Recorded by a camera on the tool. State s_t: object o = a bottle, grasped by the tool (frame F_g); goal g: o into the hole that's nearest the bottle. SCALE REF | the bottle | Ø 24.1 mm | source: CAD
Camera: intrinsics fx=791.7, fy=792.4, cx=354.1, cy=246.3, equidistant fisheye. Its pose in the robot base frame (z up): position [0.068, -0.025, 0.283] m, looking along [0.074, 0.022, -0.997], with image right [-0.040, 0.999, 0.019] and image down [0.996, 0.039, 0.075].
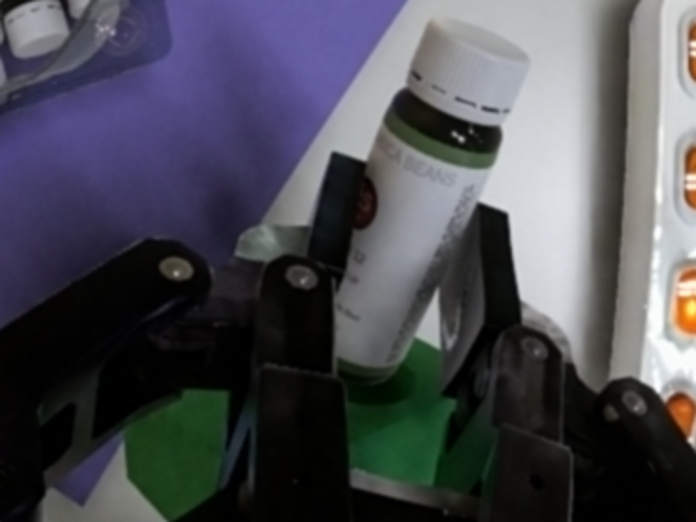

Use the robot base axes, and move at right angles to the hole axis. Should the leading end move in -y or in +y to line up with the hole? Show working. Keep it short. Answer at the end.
Move right ≈ 5.1 mm, along [0.05, 1.00, 0.04]
Move away from the camera ≈ 9.8 mm, along [-0.27, 0.05, -0.96]
y: 5.1 × 1.0 + 9.8 × 0.05 = 5.6 mm
=> +y
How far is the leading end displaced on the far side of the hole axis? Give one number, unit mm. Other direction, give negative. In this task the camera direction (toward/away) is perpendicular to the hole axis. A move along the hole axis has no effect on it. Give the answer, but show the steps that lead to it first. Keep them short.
Leading end at (348, 354), hole at (367, 378)
Gap along the axis ≈ 11.6 mm
Pushed straight in, it lands at (344, 396)
Its miss has a component of 20.2 px towards the camera
Scale that way ≈ 2.06 px/mm
Offset = 20.2 / 2.06 = 9.8 mm
=> -9.8
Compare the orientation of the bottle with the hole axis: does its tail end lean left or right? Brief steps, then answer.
Leading end at (348, 354)
50 mm back along its center line: (427, 167)
If it were straight, that would be at (365, 143)
The difference has a component of 62.9 px right
At about 4.85 px/mm, that's 62.9 / 4.85 = 13.0 mm
Its tail end leans asin(13.0 / 50) = 15° that way, so its leading end points left
=> right
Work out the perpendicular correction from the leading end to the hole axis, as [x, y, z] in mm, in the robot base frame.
[-2.5, 5.6, -9.2]
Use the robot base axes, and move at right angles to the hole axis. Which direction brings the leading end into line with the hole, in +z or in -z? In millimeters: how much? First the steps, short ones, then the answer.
Move right ≈ 5.1 mm, along [0.05, 1.00, 0.04]
Move away from the camera ≈ 9.8 mm, along [-0.27, 0.05, -0.96]
z: 5.1 × 0.04 + 9.8 × -0.96 = -9.2 mm
=> -z, 9.2 mm
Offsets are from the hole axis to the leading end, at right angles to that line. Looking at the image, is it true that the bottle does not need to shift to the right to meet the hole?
No
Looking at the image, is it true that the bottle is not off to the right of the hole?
Yes
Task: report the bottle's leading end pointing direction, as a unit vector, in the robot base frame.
[0.86, -0.28, -0.42]
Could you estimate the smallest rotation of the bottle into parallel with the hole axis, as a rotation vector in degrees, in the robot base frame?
[4, -10, 14]
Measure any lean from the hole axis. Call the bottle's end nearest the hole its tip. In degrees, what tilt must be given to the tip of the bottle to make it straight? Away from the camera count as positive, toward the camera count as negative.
-9°
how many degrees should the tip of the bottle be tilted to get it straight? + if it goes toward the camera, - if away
+9°
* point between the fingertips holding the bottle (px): (404, 218)
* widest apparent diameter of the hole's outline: 102 px
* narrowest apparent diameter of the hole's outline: 50 px
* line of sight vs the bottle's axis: 54°
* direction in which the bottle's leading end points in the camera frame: [-0.32, 0.82, 0.48]
